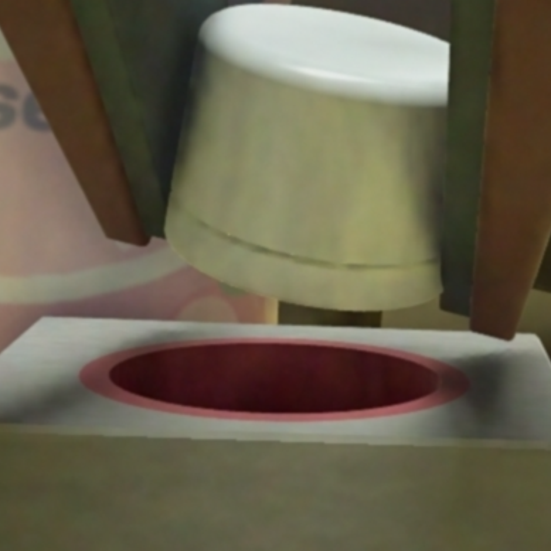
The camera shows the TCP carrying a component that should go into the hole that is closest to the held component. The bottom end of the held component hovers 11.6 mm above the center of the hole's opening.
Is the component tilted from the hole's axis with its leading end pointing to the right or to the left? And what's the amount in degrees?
8° left
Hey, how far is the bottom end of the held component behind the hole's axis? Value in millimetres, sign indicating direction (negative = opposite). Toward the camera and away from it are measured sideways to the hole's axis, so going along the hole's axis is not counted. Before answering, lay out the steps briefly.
Leading end at [308, 253], hole at [276, 374]
Gap along the axis ≈ 11.6 mm
Pushed straight in, it lands at [305, 377]
Its miss has a component of 1.4 px toward the viewer
Scale that way ≈ 2.3 px/mm
Offset = 1.4 / 2.3 = 0.6 mm
Answer: -0.6
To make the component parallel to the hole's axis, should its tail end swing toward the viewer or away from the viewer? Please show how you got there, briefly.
If it were straight, the component would be seen about 82° from end-on
It's seen about 70° from end-on
Its tail end leans 82 - 70 = 12° toward the viewer, so its leading end points away from the viewer
Answer: Away
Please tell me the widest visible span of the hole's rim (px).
333
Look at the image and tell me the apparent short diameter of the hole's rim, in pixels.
71
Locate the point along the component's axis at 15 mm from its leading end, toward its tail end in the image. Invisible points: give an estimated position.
[337, 96]
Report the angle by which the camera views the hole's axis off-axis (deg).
78
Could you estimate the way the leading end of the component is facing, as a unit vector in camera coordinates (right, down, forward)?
[-0.20, 0.91, 0.35]
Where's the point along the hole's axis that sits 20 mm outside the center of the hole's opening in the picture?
[282, 159]
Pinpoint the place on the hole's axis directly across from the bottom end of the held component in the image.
[280, 251]
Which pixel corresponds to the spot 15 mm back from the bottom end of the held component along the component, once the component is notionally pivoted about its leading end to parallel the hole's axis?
[313, 88]
